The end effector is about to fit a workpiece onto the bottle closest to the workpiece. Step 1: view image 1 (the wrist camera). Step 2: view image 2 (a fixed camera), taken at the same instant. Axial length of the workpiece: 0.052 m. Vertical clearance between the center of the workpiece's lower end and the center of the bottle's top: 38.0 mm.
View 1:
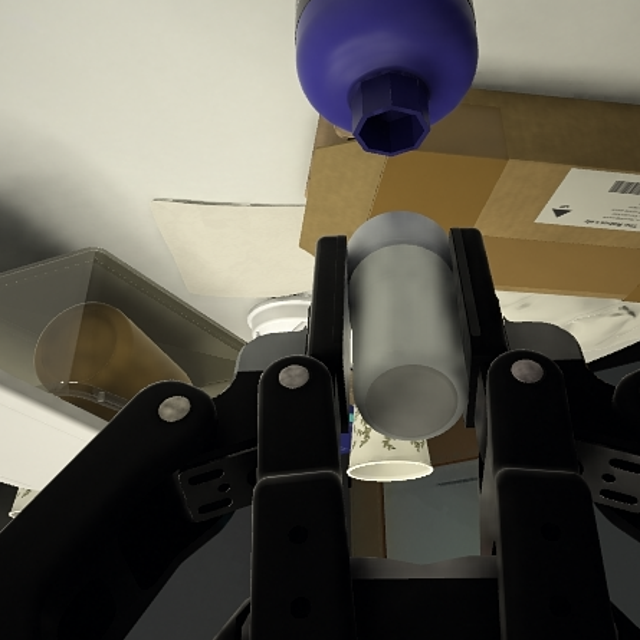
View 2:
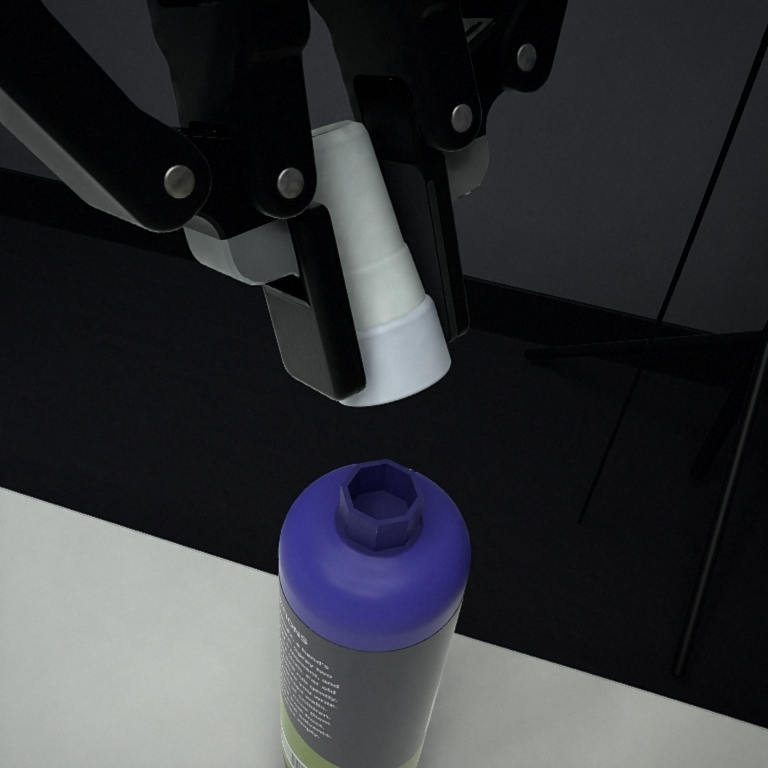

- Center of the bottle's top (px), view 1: (391, 132)
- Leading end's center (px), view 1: (399, 260)
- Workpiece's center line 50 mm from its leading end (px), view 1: (411, 397)
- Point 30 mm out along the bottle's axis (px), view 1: (398, 232)
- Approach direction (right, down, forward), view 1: [-0.02, -0.88, 0.47]
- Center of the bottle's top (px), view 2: (382, 491)
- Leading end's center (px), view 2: (393, 379)
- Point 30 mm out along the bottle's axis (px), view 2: (393, 407)
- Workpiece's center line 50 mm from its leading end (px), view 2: (316, 140)
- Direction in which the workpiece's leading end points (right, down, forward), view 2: [0.29, 0.90, 0.33]
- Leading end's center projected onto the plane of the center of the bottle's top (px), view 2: (379, 489)
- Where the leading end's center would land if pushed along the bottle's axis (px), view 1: (390, 130)
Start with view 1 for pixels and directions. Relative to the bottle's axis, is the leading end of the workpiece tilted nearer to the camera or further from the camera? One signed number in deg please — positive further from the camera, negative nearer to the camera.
34
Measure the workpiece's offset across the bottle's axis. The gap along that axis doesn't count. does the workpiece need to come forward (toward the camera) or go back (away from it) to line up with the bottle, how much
back, 1 mm
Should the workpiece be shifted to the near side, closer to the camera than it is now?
No
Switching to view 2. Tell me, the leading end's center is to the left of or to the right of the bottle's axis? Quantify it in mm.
Left, 1 mm
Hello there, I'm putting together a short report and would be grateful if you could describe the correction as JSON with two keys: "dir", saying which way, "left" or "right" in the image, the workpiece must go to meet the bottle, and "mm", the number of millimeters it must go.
{"dir": "right", "mm": 1}
